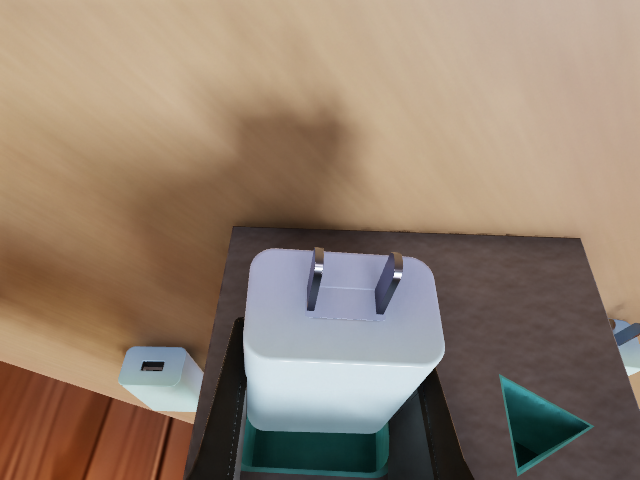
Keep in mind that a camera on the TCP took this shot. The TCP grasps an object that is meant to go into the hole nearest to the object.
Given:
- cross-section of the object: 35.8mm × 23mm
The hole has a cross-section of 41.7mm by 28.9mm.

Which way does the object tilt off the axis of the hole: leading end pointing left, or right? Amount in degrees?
Left, 6.7°

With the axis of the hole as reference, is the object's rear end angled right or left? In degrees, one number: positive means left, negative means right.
-6.7

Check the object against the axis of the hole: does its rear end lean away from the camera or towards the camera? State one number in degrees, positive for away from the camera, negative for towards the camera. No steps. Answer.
-0.7

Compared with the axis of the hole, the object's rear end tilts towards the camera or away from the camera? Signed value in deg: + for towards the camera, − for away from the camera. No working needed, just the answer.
0.7

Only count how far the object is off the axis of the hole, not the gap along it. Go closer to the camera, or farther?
Closer.

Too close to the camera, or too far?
Too far.

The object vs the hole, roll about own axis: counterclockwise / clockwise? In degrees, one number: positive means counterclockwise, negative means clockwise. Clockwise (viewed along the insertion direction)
2.8

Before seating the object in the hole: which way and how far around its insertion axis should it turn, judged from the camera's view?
clockwise 2.8°

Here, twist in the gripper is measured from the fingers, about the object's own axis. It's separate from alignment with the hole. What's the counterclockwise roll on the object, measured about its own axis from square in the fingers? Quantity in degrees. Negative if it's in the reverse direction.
-0.9

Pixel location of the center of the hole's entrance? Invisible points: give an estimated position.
(312, 412)

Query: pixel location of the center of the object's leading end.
(317, 387)

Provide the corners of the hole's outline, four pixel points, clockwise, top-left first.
(245, 359), (386, 365), (390, 473), (230, 465)

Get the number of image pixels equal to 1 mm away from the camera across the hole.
3.7

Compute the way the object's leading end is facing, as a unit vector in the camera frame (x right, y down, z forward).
[-0.11, 0.58, 0.81]

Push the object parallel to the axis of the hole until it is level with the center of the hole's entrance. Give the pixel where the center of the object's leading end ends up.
(317, 399)

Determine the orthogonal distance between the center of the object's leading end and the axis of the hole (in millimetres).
4.0 mm
